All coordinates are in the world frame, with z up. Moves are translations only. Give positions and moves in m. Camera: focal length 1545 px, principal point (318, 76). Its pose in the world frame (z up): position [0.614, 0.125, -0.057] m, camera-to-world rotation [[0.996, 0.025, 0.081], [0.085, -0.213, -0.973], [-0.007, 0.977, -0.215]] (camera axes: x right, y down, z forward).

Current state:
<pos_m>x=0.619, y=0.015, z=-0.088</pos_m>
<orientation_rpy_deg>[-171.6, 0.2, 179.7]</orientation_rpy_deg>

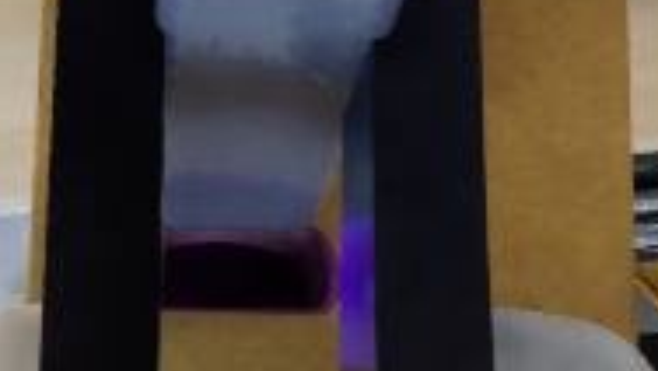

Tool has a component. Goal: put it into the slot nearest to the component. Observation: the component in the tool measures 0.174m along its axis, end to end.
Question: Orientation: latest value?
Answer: [-171.6, 0.2, 179.7]

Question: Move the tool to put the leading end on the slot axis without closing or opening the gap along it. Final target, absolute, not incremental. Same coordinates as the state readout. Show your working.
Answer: Now at x=0.619, y=0.015, z=-0.088
Move by x=0.000, y=0.000, z=0.004
x: 0.619 + 0.000 = 0.619
y: 0.015 + 0.000 = 0.015
z: -0.088 + 0.004 = -0.084
Answer: x=0.619, y=0.015, z=-0.084
